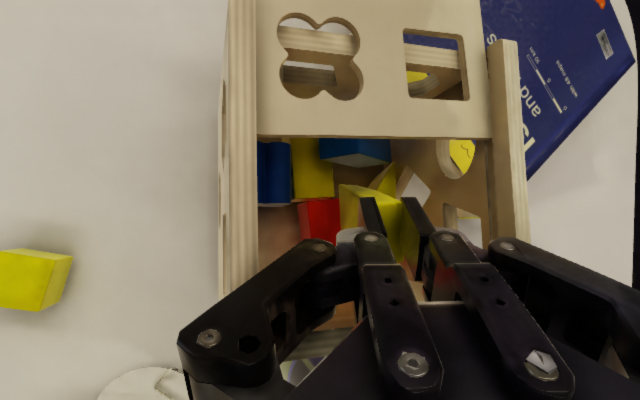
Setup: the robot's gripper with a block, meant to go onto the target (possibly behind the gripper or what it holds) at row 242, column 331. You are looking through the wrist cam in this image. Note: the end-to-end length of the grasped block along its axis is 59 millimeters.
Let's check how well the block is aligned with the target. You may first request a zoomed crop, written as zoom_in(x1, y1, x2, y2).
zoom_in(250, 100, 490, 340)
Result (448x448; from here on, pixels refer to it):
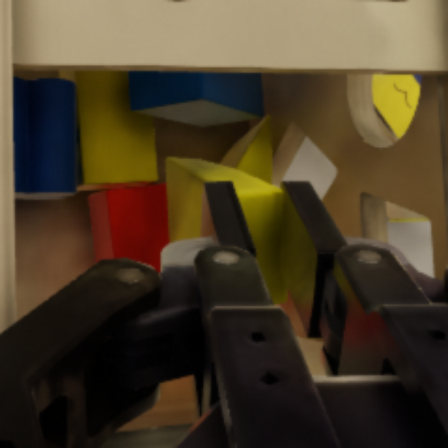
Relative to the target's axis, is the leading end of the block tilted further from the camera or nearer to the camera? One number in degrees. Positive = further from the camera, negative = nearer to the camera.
4
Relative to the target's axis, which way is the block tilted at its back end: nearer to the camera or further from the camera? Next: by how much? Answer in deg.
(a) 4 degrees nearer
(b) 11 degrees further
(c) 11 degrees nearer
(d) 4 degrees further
a
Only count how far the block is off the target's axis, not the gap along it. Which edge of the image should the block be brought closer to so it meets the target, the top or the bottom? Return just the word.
bottom
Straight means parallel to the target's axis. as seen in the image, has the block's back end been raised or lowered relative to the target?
it's been lowered.
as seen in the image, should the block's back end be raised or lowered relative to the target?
it should be raised.
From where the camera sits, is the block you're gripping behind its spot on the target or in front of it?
Behind
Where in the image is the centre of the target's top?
[152, 265]
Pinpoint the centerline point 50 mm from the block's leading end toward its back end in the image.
[248, 239]
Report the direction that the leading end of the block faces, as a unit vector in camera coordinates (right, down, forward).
[-0.24, -0.20, 0.95]
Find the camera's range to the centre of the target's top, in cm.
24.7 cm
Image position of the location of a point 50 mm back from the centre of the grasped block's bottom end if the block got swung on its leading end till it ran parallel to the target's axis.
[258, 184]
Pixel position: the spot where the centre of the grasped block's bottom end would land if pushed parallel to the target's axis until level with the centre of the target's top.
[158, 203]
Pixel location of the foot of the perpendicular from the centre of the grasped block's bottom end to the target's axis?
[180, 267]
